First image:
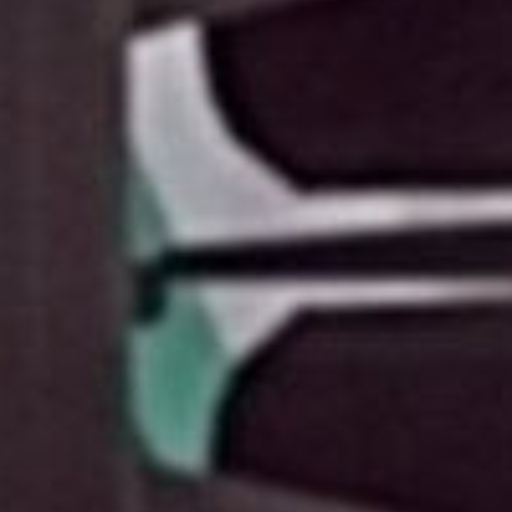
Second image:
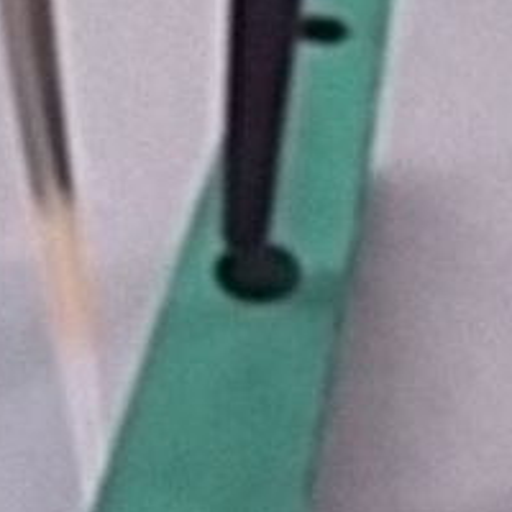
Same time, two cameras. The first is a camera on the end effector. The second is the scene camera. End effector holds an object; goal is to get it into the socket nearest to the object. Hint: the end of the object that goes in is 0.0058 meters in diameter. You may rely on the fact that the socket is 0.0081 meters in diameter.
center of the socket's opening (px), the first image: (142, 293)
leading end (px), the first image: (161, 264)
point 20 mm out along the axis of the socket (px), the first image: (232, 270)
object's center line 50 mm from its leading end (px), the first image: (424, 253)
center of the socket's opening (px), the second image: (257, 271)
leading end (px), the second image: (243, 249)
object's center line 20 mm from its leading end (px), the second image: (262, 37)
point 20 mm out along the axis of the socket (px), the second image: (265, 90)
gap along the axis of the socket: 0.0050 m
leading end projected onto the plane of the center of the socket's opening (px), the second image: (242, 289)
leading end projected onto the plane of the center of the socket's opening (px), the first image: (139, 270)

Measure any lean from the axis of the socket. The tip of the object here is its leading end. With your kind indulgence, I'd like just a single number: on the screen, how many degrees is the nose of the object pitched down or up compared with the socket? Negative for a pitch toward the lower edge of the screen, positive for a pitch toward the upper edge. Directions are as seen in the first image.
+6°

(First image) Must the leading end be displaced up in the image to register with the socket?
no

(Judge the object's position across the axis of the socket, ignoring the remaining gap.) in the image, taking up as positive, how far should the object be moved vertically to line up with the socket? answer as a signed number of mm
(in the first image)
-2.6 mm
